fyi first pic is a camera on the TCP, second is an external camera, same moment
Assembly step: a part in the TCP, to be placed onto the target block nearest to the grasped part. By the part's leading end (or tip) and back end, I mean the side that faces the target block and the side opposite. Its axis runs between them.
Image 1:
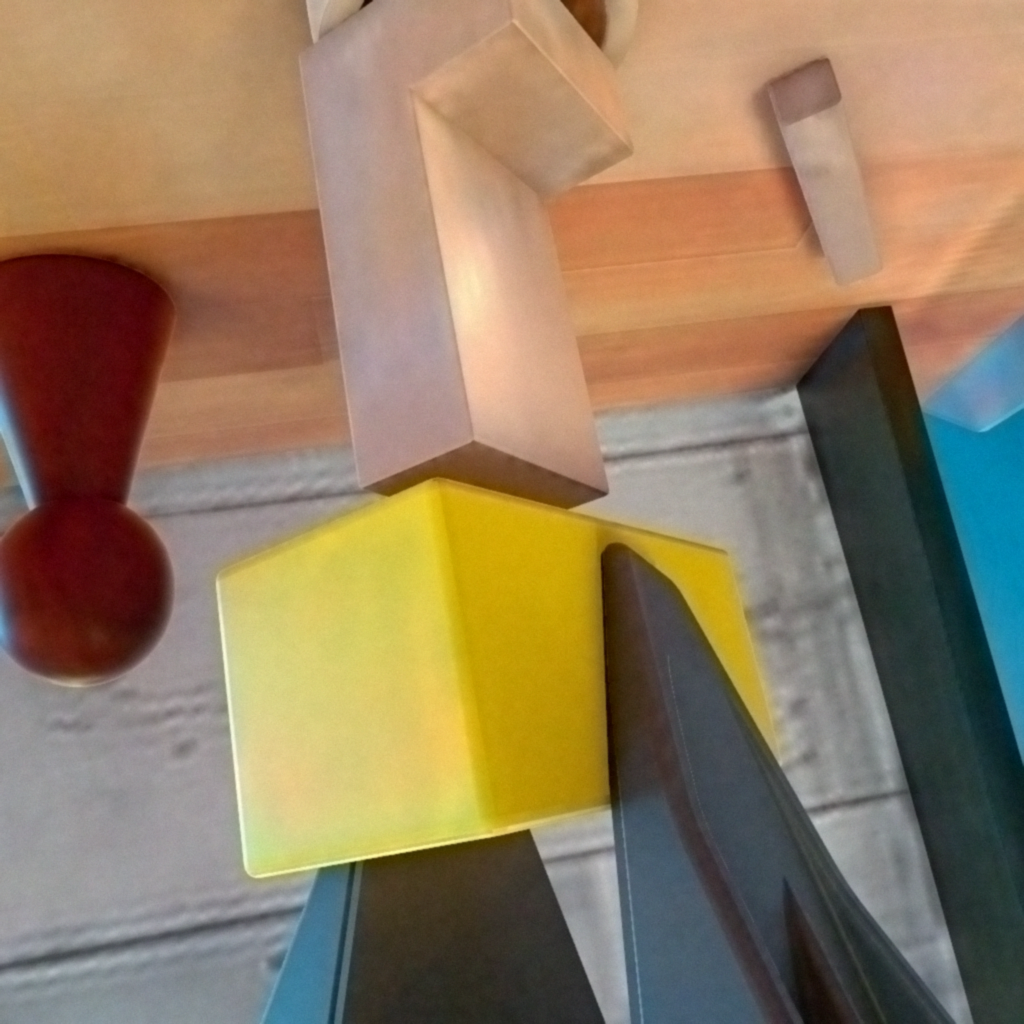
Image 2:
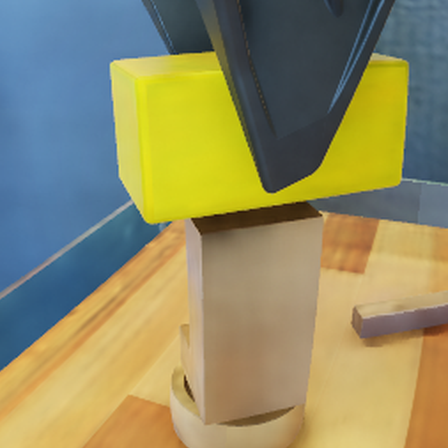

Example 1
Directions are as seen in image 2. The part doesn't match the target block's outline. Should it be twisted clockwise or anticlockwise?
clockwise
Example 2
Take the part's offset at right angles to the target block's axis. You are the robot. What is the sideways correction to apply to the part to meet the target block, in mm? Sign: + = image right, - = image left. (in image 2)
-1.5 mm
